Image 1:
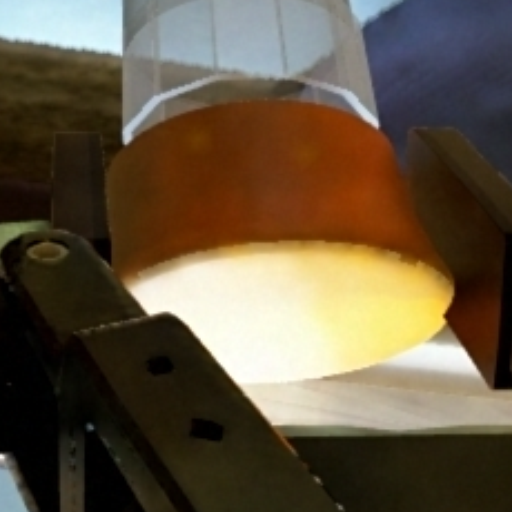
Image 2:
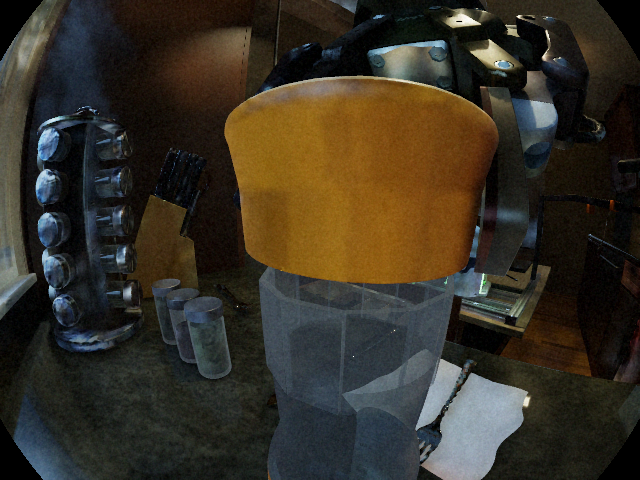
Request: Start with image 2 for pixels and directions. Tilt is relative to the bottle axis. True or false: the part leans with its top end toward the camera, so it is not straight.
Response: True
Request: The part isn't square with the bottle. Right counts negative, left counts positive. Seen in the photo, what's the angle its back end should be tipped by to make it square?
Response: 2°
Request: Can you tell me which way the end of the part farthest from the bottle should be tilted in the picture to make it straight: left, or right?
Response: Left
